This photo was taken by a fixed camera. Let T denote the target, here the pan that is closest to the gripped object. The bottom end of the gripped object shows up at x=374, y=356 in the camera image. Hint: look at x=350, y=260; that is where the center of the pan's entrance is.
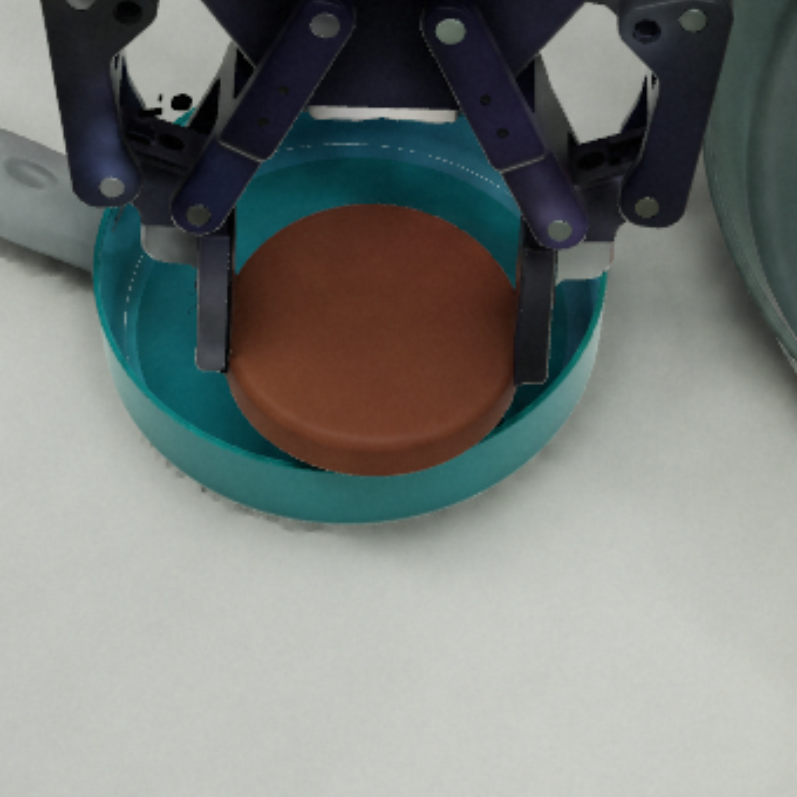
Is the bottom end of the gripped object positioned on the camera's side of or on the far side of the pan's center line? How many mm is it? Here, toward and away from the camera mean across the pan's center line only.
32.1 mm to the camera's side
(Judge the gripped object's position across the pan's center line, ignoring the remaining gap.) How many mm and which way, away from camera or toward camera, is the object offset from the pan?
32.1 mm toward the camera.
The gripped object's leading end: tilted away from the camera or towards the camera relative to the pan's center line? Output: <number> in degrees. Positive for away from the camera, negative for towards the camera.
0.3
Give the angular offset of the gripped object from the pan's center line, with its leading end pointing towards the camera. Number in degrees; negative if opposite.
-0.3
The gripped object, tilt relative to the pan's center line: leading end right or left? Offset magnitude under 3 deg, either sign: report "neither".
neither
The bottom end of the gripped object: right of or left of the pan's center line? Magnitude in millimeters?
4.7 mm right
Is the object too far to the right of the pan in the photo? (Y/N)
Y
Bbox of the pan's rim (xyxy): [99, 67, 600, 466]
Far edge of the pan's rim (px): x=346, y=66
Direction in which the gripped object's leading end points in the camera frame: [-0.05, 0.64, 0.77]
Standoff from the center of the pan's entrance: 8.1 mm
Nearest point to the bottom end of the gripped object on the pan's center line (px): x=349, y=238
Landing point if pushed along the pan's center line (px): x=374, y=378
